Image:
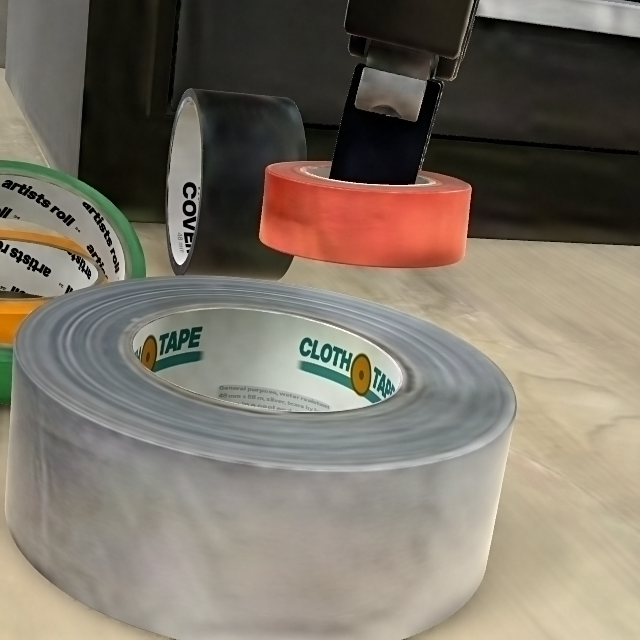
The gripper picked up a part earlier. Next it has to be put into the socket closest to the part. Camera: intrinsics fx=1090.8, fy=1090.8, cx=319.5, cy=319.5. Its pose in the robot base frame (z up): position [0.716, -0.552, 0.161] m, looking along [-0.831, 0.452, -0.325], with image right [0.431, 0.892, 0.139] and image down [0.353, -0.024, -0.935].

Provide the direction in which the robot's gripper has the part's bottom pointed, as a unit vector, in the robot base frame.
[0.10, 0.01, -1.00]
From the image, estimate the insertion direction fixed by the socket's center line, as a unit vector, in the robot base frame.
[0.00, 0.00, -1.00]
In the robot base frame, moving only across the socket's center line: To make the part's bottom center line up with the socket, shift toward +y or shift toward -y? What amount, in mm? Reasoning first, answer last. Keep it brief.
Move to the right ≈ -20.7 mm, along [0.47, 0.88, 0.00]
Move away from the viewer ≈ 12.2 mm, along [-0.88, 0.47, 0.00]
y: -20.7 × 0.88 + 12.2 × 0.47 = -12.5 mm
Answer: -y, 12.5 mm
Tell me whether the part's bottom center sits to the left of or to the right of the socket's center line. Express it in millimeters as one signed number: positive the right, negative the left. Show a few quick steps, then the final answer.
Bottom at [361, 246], socket at [267, 355]
Gap along the axis ≈ 38.6 mm
Pushed straight in, it lands at [339, 382]
Its miss has a component of 74.7 px to the right
Scale that way ≈ 3.61 px/mm
Offset = 74.7 / 3.61 = 20.7 mm
Answer: 20.7
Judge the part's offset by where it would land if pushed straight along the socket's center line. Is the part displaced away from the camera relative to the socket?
No
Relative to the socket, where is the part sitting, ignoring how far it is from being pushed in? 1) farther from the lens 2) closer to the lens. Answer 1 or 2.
2
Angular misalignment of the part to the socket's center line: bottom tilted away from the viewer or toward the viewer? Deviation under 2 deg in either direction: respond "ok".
Toward
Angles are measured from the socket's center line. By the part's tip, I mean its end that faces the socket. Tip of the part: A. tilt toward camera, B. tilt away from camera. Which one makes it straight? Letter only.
B
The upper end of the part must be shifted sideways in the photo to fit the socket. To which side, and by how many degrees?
Right, 3°
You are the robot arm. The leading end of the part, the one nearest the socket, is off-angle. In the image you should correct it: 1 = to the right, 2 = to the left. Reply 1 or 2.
2
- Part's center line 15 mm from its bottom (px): [366, 189]
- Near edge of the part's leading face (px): [361, 267]
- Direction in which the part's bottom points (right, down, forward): [-0.09, 0.97, 0.25]
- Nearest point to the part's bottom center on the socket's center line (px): [285, 223]
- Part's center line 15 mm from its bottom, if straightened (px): [369, 190]
